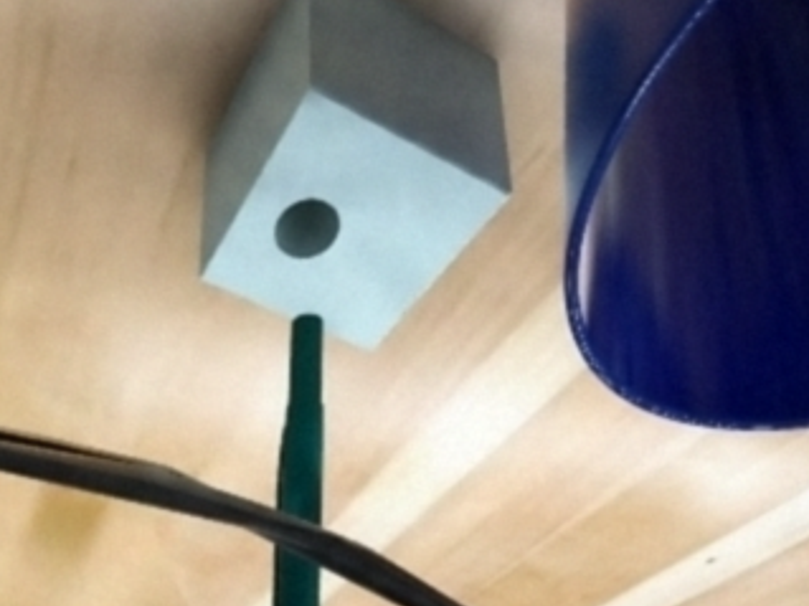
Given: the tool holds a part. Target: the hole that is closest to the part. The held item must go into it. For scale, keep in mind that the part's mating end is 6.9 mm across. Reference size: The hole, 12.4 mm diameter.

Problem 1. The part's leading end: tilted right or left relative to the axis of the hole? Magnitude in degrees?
Right, 2°
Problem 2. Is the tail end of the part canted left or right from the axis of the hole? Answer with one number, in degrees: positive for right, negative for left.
-2
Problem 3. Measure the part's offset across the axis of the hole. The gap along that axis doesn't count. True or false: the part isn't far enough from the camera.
False
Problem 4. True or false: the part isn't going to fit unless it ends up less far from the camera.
True
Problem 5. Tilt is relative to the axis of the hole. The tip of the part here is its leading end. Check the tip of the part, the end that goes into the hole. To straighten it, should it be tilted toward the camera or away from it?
Away from it
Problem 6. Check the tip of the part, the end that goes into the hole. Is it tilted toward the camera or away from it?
Toward the camera
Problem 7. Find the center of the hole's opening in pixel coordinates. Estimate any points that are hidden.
(306, 229)
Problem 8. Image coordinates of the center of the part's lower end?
(307, 319)
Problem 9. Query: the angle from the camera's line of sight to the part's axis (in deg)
64°
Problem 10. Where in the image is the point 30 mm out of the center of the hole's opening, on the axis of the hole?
(307, 352)
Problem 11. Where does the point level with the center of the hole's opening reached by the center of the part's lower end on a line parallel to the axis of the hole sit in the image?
(306, 237)
